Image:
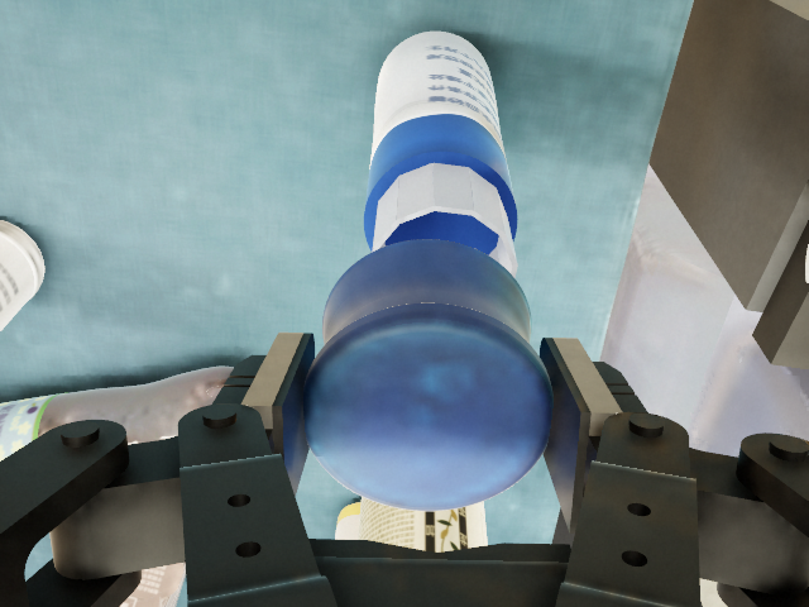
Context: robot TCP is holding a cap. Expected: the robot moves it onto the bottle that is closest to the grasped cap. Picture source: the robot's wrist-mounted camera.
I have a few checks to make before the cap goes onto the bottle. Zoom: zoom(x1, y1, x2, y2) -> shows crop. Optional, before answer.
zoom(230, 110, 640, 520)
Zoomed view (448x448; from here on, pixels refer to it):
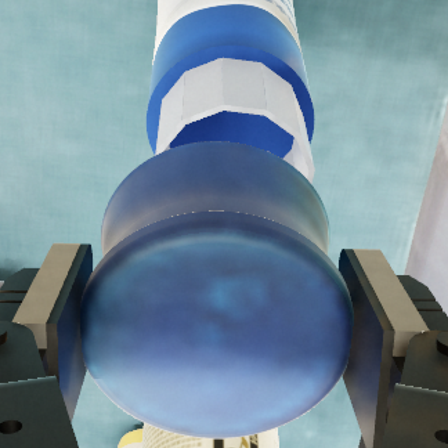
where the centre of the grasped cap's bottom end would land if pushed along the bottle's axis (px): (214, 160)
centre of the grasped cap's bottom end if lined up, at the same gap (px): (236, 261)
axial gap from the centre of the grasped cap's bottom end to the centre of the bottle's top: 34.1 mm
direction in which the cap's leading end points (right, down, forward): [0.02, -0.53, 0.85]
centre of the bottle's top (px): (232, 179)

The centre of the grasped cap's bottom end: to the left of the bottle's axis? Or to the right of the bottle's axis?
left
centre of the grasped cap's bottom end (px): (215, 241)
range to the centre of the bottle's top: 20.1 cm

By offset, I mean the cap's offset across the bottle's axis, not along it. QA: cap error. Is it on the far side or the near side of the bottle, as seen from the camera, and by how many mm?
Near side, 5.3 mm
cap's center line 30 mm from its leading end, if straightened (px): (215, 338)

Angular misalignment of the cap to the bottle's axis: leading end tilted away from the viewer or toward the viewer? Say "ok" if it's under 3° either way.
ok
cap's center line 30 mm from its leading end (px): (215, 337)
